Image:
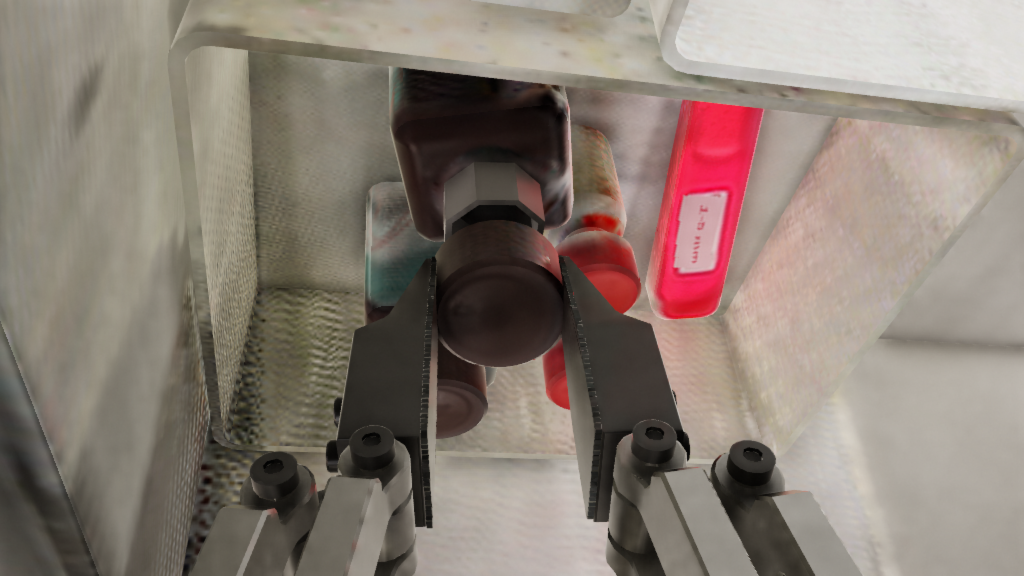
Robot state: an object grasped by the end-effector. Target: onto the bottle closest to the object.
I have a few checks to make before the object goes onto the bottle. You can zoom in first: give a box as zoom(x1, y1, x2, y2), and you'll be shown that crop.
zoom(400, 130, 650, 380)
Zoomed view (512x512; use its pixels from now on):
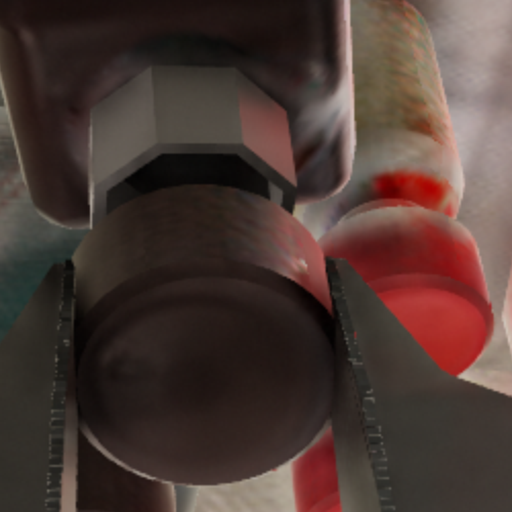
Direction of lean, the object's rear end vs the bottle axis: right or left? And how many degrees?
0.4° left
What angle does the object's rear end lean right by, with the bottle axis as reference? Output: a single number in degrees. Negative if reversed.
-0.4
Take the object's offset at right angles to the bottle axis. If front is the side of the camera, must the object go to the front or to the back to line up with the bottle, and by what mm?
To the front, 2 mm.
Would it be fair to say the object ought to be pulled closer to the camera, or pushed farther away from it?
pulled
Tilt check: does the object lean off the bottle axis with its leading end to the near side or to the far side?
Far side
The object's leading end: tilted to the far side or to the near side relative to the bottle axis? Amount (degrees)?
13.8° to the far side
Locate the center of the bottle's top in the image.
(193, 217)
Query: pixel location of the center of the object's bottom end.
(197, 296)
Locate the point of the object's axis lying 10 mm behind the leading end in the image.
(201, 354)
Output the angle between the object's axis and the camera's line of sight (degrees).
34.7
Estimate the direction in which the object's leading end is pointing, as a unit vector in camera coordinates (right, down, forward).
[-0.06, -0.58, 0.81]
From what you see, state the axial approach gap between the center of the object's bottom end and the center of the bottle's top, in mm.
9
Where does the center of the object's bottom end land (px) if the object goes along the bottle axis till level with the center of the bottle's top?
(192, 232)
